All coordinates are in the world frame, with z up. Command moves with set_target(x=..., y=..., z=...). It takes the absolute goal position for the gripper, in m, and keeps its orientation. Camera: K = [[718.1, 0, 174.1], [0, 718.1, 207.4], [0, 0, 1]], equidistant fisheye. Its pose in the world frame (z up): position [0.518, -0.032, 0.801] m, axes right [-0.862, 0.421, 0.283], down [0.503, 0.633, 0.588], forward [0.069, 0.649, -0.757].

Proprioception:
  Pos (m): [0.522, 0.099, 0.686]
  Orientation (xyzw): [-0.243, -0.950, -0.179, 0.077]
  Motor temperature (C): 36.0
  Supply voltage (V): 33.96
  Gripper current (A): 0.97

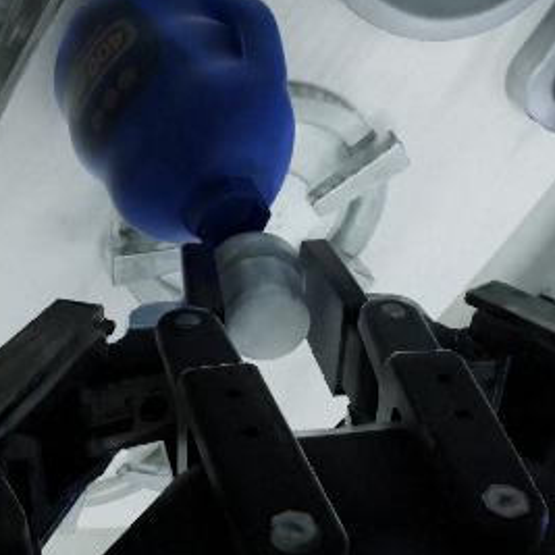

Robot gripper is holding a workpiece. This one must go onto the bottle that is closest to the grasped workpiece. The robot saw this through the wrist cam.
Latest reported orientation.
[-0.243, -0.950, -0.179, 0.077]
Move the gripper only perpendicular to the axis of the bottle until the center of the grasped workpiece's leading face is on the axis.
set_target(x=0.520, y=0.087, z=0.686)
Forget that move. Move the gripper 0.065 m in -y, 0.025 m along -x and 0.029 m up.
set_target(x=0.497, y=0.034, z=0.715)
